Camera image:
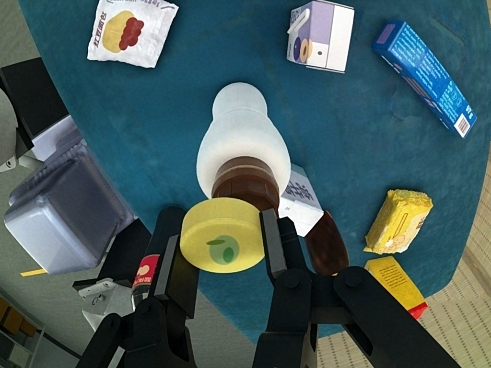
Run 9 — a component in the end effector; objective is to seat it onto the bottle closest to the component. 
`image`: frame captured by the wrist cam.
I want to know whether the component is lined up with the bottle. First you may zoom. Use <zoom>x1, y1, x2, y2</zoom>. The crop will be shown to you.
<zoom>110, 120, 310, 320</zoom>
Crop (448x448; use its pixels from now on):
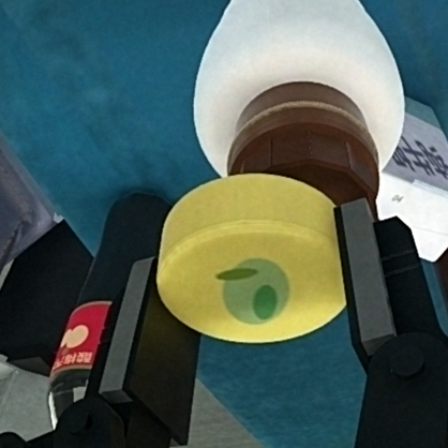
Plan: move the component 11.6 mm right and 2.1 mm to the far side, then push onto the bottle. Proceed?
No. Tilt the component's rear end 2.0° left and 6.3° to the near side, pivoting on its leading end. Then make that move, and slide it straight on.
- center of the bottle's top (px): [306, 219]
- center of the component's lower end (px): [255, 239]
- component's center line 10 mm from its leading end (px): [255, 274]
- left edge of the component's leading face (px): [164, 241]
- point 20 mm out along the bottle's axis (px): [310, 281]
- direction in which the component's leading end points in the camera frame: [-0.07, -0.62, 0.78]
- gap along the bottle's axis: 8.9 mm
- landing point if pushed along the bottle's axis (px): [256, 213]
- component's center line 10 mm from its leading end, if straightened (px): [253, 271]
